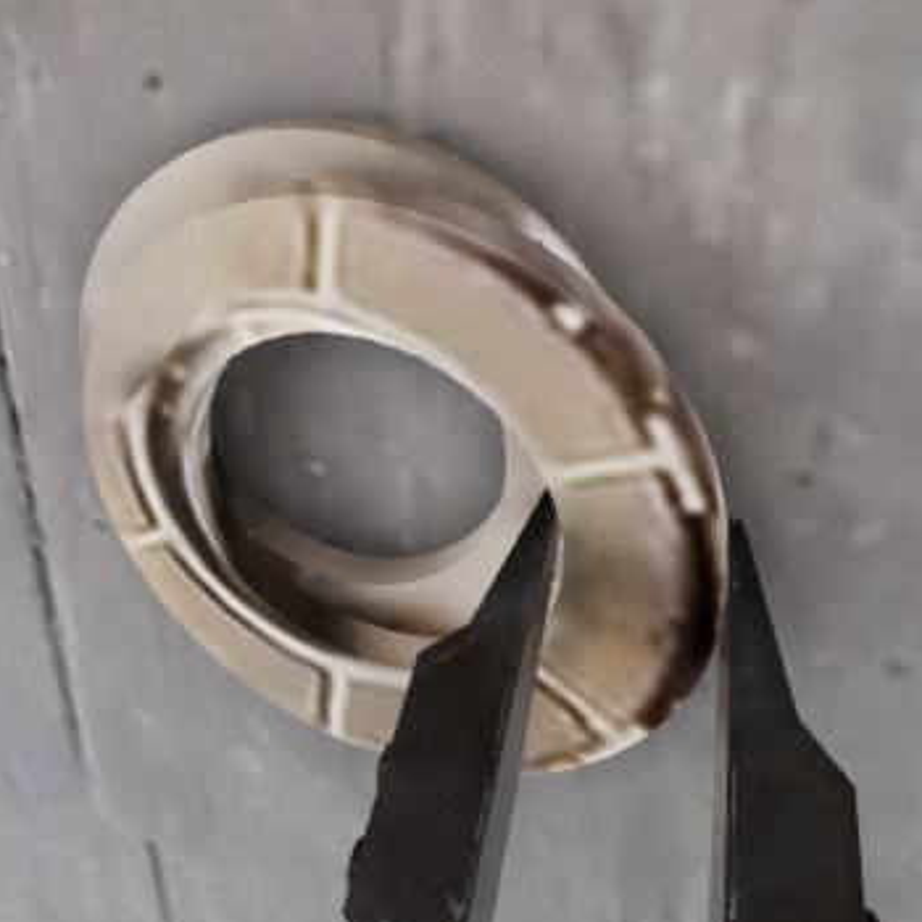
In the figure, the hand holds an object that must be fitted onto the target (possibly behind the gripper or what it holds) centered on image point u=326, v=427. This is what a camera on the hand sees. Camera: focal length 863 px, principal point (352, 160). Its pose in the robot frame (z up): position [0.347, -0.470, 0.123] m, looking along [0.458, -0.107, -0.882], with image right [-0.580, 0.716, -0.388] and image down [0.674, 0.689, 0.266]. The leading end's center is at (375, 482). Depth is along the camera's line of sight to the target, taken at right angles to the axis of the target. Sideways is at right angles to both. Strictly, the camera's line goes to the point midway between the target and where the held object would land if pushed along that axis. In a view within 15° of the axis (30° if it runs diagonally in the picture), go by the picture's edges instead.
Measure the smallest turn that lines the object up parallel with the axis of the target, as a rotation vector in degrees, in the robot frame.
[3, -2, 0]

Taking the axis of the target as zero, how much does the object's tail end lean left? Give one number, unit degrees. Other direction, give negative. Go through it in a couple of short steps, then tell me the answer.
Leading end at (375, 482)
10 mm back along its center line: (352, 524)
If it were straight, that would be at (351, 521)
The difference has a component of 2.6 px right
At about 6.86 px/mm, that's 2.6 / 6.86 = 0.4 mm
Its tail end leans asin(0.4 / 10) = 2° that way, so its leading end points left
=> -2

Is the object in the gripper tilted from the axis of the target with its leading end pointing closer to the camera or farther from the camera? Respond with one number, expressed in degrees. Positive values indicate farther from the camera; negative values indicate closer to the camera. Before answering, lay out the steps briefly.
Leading end at (375, 482)
10 mm back along its center line: (352, 524)
If it were straight, that would be at (351, 521)
The difference has a component of 2.2 px farther from the camera
At about 4.99 px/mm, that's 2.2 / 4.99 = 0.4 mm
Its tail end leans asin(0.4 / 10) = 2° that way, so its leading end points closer to the camera
=> -2

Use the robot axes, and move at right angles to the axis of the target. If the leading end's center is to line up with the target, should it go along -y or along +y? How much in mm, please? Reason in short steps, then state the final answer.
Move right ≈ -11.6 mm, along [-0.18, 0.98, 0.00]
Move farther from the camera ≈ 1.6 mm, along [0.98, 0.18, 0.00]
y: -11.6 × 0.98 + 1.6 × 0.18 = -11.1 mm
=> -y, 11.1 mm

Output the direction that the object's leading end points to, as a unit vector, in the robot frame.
[-0.04, -0.05, -1.00]

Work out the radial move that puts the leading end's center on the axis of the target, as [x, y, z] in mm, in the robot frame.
[3.6, -11.1, 0.0]
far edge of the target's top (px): (211, 601)
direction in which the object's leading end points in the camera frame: [0.38, -0.32, 0.87]
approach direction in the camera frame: [0.39, -0.27, 0.88]
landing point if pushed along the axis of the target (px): (386, 464)
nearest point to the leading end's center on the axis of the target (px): (313, 443)
